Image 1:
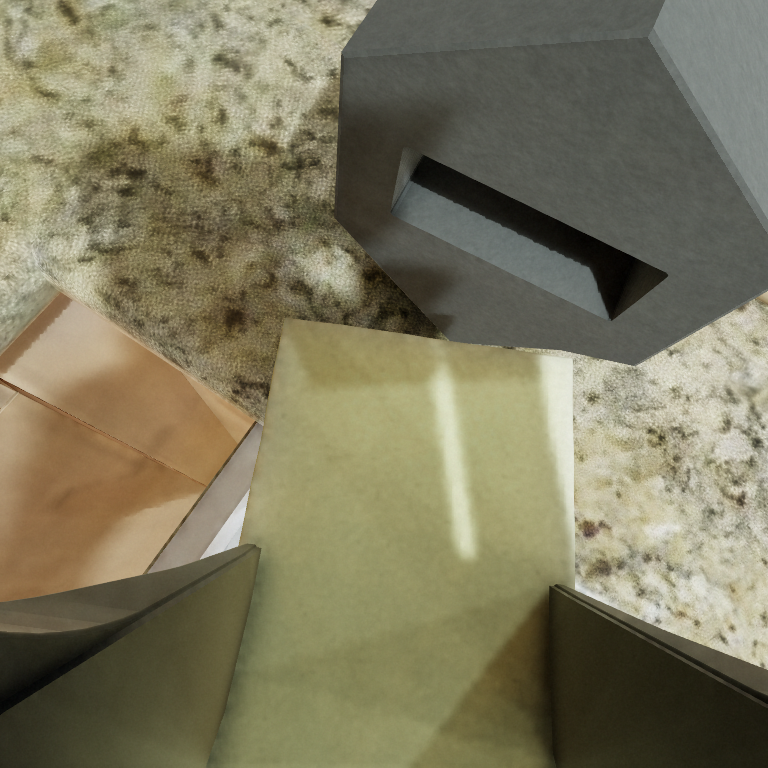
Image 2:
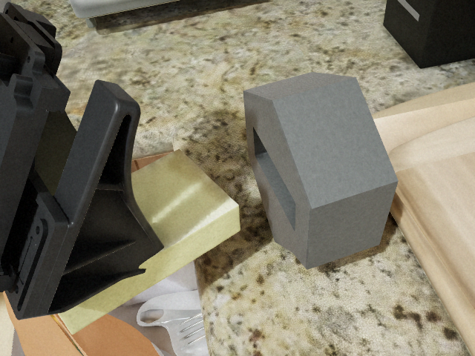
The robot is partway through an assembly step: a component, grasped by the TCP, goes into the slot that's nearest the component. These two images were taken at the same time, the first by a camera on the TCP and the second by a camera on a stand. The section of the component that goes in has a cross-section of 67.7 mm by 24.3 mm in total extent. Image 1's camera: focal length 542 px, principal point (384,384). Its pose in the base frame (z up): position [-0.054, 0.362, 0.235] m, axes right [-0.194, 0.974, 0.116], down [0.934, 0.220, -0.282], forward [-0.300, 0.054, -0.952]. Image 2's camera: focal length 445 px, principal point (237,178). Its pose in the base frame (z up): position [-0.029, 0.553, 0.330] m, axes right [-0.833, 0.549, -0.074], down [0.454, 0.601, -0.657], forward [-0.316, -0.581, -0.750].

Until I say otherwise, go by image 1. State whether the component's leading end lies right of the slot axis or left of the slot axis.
left

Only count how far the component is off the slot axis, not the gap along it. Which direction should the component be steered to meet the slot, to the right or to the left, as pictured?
It should be steered to the right.

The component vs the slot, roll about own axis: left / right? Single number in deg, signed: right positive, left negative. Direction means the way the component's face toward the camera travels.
-3

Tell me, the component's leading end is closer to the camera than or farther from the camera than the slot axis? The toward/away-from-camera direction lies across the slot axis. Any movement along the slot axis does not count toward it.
farther

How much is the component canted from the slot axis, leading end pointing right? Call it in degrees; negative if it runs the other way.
-19

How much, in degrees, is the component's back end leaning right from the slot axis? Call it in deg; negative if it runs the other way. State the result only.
19

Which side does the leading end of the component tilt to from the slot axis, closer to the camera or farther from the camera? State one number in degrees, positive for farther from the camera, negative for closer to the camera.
3

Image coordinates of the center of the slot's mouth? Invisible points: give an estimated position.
(516,241)

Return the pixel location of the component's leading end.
(423,356)

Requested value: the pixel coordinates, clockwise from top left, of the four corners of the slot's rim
(403,145), (671,275), (610,322), (389,213)

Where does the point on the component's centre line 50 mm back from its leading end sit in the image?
(401,566)

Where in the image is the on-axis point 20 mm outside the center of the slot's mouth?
(488,300)

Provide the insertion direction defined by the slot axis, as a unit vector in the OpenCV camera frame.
[0.43, -0.85, 0.30]

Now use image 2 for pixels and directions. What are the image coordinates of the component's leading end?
(209,187)

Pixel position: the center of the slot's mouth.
(273,176)

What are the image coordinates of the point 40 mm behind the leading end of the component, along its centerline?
(155,217)

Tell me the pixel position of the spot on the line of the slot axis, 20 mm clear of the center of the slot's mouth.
(244,185)

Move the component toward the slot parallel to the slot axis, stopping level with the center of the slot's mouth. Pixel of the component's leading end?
(268,169)

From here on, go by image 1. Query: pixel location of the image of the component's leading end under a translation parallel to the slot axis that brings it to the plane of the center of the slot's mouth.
(485,230)

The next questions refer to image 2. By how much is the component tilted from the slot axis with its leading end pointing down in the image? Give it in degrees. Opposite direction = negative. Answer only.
-12

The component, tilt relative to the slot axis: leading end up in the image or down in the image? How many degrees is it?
up, 12 degrees
